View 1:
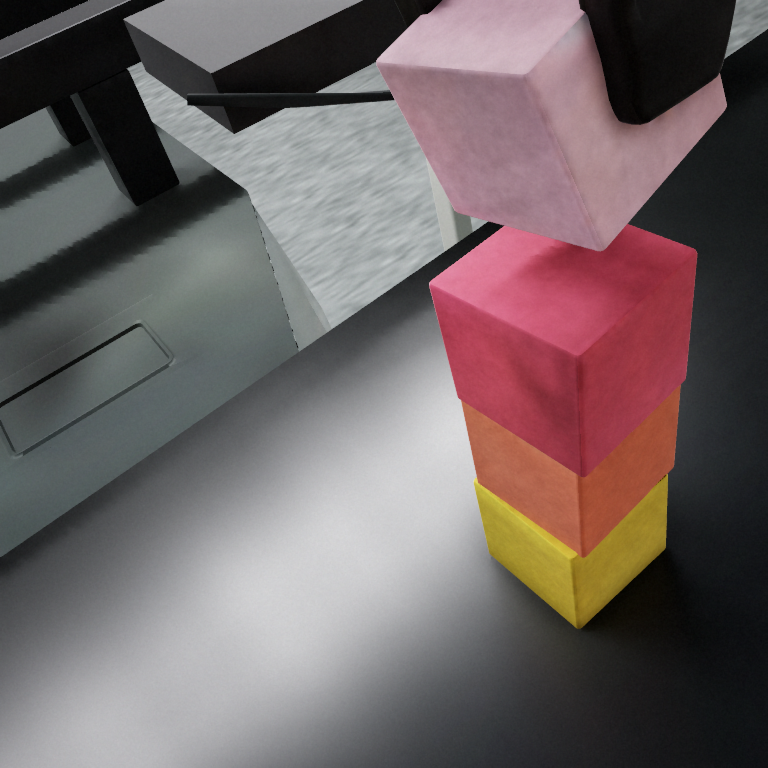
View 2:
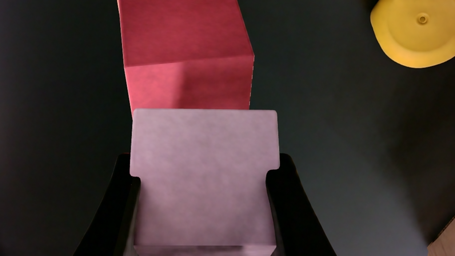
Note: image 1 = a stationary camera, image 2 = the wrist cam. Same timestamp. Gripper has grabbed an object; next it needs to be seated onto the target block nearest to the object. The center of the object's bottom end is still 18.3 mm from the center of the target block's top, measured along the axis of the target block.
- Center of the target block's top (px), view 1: (558, 265)
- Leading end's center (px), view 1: (583, 164)
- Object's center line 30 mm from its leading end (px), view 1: (522, 11)
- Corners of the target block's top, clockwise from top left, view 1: (425, 281), (546, 190), (702, 248), (574, 360)
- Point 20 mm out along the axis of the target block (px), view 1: (551, 173)
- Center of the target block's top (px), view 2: (192, 102)
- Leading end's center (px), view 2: (204, 136)
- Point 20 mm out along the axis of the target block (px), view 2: (201, 156)
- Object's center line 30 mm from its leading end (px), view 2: (203, 247)
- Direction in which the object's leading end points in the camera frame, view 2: [-0.02, -0.91, 0.41]
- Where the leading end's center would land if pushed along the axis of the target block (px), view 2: (194, 86)
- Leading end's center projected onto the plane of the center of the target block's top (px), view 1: (587, 247)
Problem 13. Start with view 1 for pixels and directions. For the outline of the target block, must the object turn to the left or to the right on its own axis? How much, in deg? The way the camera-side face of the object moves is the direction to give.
0 degrees
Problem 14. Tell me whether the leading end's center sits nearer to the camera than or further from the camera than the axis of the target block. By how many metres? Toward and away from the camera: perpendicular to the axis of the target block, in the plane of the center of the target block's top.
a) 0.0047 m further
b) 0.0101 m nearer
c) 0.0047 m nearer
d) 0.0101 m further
a
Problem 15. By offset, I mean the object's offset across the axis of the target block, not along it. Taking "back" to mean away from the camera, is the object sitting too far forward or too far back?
too far back
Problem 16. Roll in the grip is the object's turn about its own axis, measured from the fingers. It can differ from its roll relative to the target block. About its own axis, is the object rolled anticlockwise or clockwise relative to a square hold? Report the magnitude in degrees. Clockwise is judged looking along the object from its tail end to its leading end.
Clockwise, 1 degree
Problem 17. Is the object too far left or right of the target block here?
right
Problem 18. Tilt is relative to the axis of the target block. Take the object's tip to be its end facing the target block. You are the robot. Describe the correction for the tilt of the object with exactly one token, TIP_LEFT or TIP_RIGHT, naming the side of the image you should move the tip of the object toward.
TIP_LEFT
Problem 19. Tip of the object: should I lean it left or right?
Left.
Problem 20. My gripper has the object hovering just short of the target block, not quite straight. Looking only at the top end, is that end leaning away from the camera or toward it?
Toward the camera.
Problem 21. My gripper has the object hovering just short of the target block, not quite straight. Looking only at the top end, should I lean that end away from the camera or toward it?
Away from the camera.
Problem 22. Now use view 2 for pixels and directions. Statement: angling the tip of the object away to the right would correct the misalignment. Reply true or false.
false
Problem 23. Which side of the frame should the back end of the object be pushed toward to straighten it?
Right
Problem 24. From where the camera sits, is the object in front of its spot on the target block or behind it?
in front
